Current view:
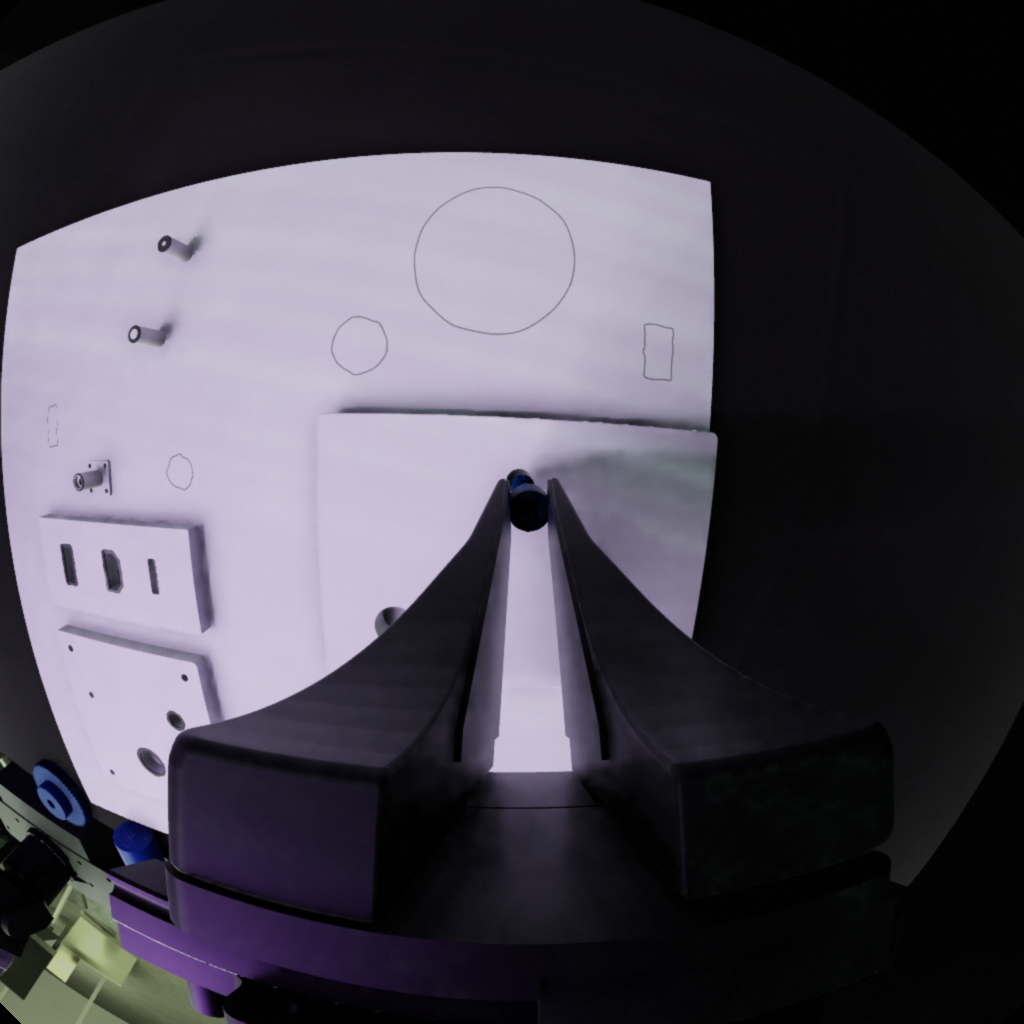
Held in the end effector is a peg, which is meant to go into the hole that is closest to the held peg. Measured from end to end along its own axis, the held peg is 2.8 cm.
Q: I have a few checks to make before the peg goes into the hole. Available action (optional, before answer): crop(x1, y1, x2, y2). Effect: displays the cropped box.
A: crop(470, 430, 570, 530)
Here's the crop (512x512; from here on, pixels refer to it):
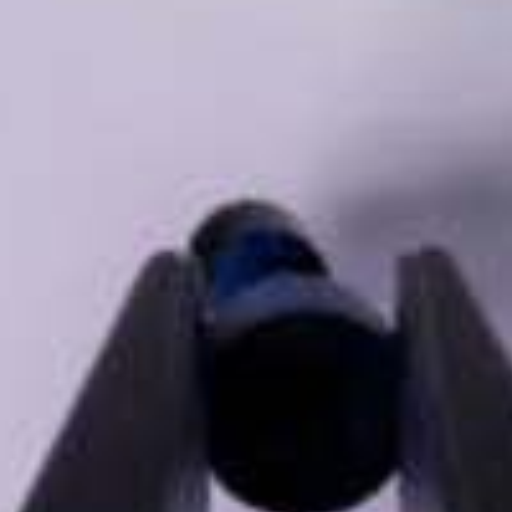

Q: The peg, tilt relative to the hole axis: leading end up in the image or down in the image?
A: Up

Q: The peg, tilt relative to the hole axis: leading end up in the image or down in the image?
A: Up

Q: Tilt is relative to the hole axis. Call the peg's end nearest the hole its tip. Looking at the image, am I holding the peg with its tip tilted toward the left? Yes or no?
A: Yes

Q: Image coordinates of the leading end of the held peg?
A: x=268, y=284

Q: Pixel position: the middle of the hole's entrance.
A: x=251, y=263

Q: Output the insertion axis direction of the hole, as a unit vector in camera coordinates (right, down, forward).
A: [-0.03, -0.18, 0.98]

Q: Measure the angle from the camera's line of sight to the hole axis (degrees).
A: 7 deg

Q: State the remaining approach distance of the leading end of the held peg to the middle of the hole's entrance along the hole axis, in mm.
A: Hard to tell from nearly end-on: about 0 to 18 mm. A side view would help.

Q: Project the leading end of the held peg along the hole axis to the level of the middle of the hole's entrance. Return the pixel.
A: x=261, y=265

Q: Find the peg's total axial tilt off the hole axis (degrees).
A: 8 deg

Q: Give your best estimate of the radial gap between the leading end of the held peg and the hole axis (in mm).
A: 0.7 mm
